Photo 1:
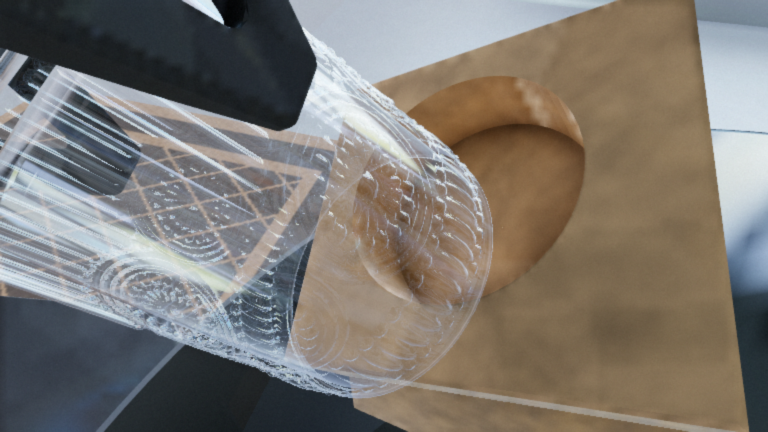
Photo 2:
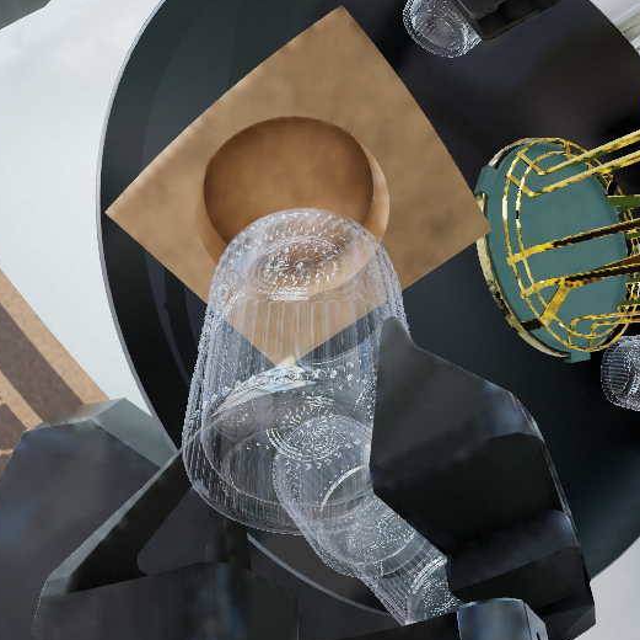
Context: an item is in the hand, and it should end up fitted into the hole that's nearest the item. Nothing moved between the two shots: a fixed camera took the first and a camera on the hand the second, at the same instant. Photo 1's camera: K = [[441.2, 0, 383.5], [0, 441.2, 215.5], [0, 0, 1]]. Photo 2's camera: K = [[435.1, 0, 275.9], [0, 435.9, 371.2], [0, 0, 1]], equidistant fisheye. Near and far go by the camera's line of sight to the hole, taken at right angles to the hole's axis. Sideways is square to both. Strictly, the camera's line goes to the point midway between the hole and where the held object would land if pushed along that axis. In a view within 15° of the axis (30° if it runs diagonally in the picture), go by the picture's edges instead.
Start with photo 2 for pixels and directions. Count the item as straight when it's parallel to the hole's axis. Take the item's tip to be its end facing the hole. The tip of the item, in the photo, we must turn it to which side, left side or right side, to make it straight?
left
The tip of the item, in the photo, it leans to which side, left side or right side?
right
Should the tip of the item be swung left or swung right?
It should be swung left.
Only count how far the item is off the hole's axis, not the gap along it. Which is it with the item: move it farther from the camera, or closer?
Move it closer to the camera, 34.4 mm.
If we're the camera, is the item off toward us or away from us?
away from us
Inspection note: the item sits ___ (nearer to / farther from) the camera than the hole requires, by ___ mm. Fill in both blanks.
Farther from, 34.4 mm
